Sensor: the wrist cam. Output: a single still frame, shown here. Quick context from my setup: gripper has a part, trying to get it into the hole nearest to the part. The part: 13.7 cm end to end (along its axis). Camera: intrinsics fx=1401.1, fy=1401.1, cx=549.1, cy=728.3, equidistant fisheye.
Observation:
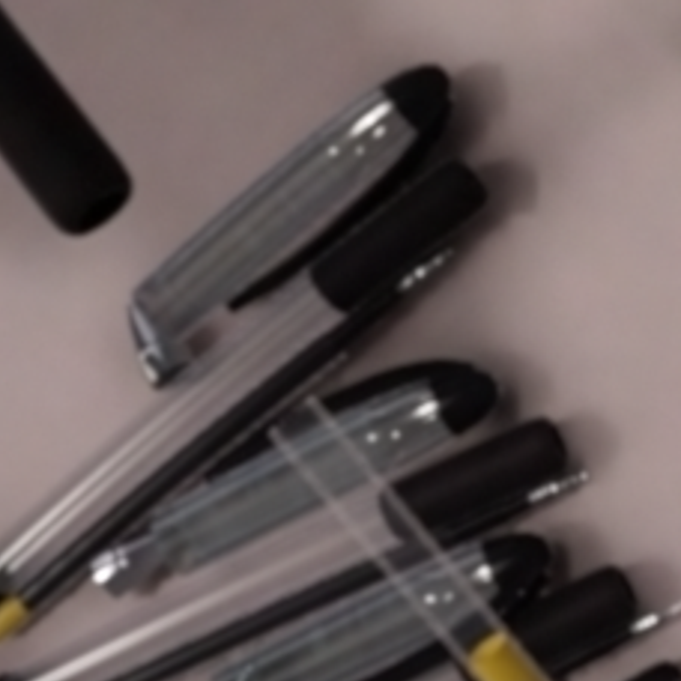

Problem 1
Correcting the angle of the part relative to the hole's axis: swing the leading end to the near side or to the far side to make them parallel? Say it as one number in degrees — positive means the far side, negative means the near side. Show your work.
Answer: If it were straight, the part would be seen about 82° from end-on
It's seen about 94° from end-on
Its tail end leans 94 - 82 = 12° to the far side, so its leading end points to the near side
Answer: +12
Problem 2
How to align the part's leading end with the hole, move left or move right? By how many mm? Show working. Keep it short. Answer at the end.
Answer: Leading end at (291, 415), hole at (100, 210)
Gap along the axis ≈ 28.9 mm
Pushed straight in, it lands at (113, 200)
Its miss has a component of 16.2 px right
Scale that way ≈ 10.1 px/mm
Offset = 16.2 / 10.1 = 1.6 mm
Answer: Left, 1.6 mm
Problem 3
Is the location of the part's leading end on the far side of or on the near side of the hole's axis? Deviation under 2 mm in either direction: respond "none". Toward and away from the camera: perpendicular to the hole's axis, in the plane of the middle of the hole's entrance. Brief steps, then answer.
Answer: Leading end at (291, 415), hole at (100, 210)
Gap along the axis ≈ 28.9 mm
Pushed straight in, it lands at (113, 200)
Its miss has a component of 0.8 px to the far side
Scale that way ≈ 3.21 px/mm
Offset = 0.8 / 3.21 = 0.2 mm
Answer: none
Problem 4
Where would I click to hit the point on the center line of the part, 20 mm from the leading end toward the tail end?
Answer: (419, 568)
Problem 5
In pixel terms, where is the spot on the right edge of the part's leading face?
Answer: (313, 397)
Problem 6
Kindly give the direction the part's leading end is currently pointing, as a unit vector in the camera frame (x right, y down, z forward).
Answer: [-0.60, -0.72, -0.36]
